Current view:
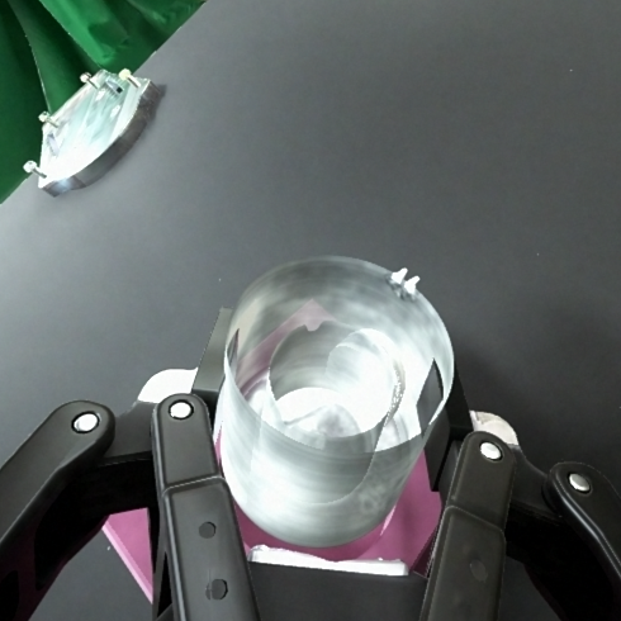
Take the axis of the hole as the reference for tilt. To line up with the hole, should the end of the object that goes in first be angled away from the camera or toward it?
away
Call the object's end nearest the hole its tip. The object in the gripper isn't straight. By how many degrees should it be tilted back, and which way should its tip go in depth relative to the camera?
8°, tip away from the camera
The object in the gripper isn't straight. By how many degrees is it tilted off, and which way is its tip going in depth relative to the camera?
8°, tip toward the camera
